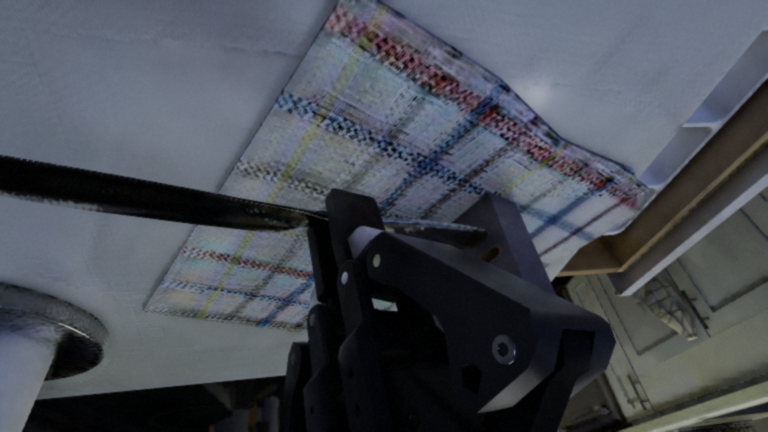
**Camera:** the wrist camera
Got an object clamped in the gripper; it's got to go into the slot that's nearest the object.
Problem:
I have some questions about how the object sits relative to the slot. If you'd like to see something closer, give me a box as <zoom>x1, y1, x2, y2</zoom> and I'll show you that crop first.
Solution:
<zoom>370, 170, 530, 330</zoom>
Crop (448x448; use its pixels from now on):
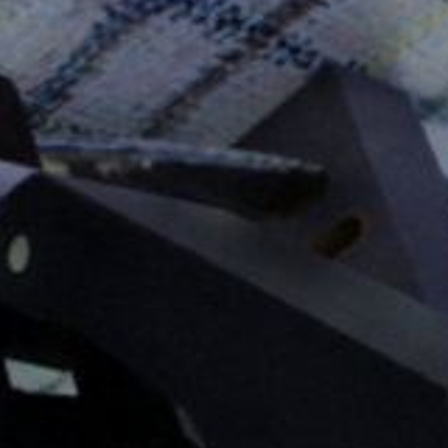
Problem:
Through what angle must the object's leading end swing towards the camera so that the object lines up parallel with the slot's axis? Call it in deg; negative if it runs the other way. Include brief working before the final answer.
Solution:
Leading end at x=310, y=197
50 mm back along its center line: x=138, y=171
If it were straight, that would be at x=122, y=132
The difference has a component of 23.0 px closer to the camera
At about 3.14 px/mm, that's 23.0 / 3.14 = 7.3 mm
Its rear end leans asin(7.3 / 50) = 8° that way, so its leading end points farther from the camera
=> +8
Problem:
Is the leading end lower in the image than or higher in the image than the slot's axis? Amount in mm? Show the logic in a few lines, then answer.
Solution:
Leading end at x=310, y=197, slot at x=323, y=248
Gap along the axis ≈ 1.9 mm
Pushed straight in, it lands at x=316, y=199
Its miss has a component of 44.4 px up in the image
Scale that way ≈ 4.82 px/mm
Offset = 44.4 / 4.82 = 9.2 mm
=> 9.2 mm higher
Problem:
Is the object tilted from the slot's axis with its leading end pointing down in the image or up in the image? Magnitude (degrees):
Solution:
7 degrees up
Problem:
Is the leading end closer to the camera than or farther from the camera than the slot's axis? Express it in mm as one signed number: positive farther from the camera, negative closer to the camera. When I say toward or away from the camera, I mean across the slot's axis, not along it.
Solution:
+6.2
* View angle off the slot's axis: 44 degrees
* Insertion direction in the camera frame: [0.82, 0.27, 0.50]
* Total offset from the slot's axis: 11.1 mm
